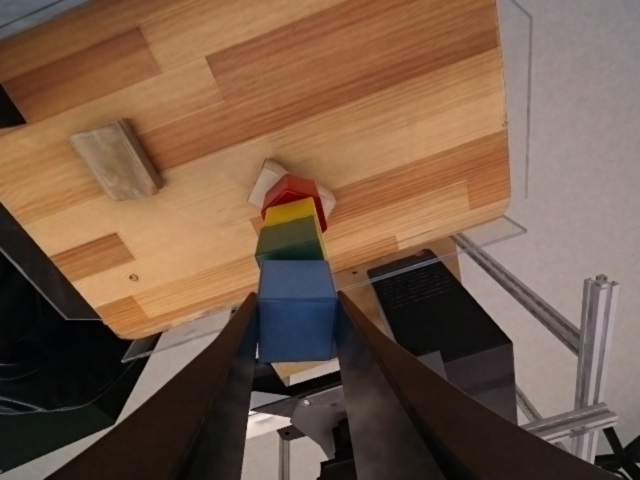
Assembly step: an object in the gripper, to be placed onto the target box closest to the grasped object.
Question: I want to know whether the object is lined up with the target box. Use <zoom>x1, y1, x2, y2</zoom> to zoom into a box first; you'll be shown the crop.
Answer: <zoom>220, 220, 380, 380</zoom>
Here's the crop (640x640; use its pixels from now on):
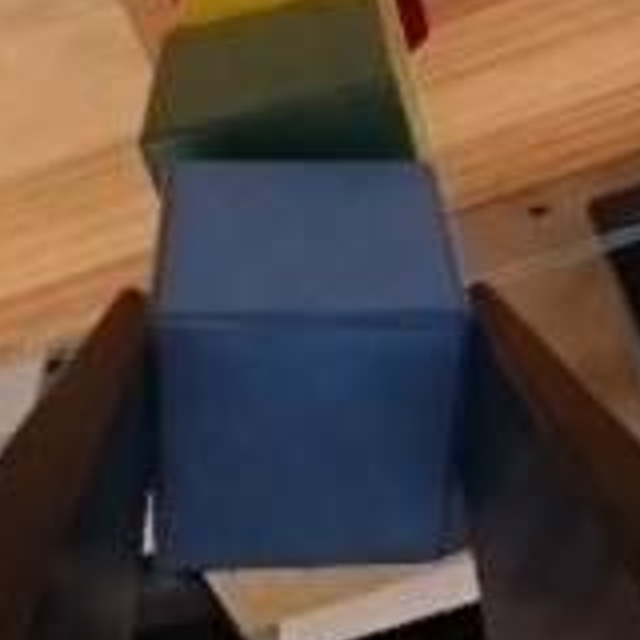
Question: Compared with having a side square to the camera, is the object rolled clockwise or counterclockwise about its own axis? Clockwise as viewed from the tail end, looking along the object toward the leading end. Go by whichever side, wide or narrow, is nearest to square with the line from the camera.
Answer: Clockwise
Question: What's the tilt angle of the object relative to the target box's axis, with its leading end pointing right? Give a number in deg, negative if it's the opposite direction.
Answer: -1
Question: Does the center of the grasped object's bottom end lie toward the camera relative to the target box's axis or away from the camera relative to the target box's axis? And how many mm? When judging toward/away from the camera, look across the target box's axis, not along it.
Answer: 5.2 mm away
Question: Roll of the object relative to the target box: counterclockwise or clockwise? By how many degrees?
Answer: 16° clockwise
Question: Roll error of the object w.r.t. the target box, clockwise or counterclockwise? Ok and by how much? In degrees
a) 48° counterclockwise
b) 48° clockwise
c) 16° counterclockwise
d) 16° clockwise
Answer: d
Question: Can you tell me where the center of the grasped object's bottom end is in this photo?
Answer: [298, 275]
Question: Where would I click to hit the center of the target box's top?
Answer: [299, 217]
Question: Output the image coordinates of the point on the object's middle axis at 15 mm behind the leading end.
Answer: [303, 363]
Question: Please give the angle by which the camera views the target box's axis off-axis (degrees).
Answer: 32
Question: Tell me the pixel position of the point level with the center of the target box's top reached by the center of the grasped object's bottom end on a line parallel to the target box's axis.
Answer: [298, 256]
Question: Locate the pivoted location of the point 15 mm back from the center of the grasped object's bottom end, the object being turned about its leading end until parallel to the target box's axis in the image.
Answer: [300, 362]
